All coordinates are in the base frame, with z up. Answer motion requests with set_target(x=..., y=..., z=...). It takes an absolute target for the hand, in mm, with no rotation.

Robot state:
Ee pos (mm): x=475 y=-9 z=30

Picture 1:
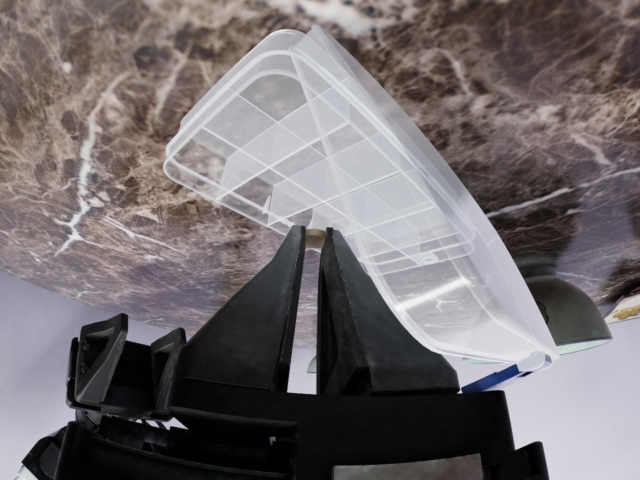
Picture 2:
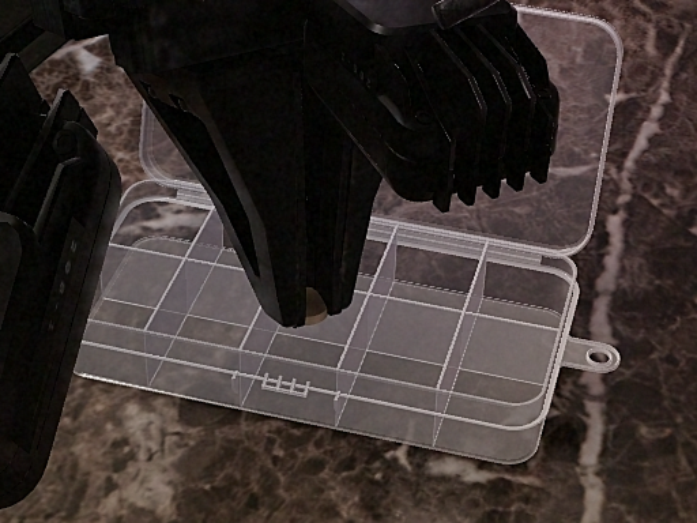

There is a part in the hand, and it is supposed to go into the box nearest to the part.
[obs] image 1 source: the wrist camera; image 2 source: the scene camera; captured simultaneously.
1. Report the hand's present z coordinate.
30
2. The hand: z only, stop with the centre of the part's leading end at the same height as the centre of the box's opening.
set_target(x=475, y=-9, z=28)
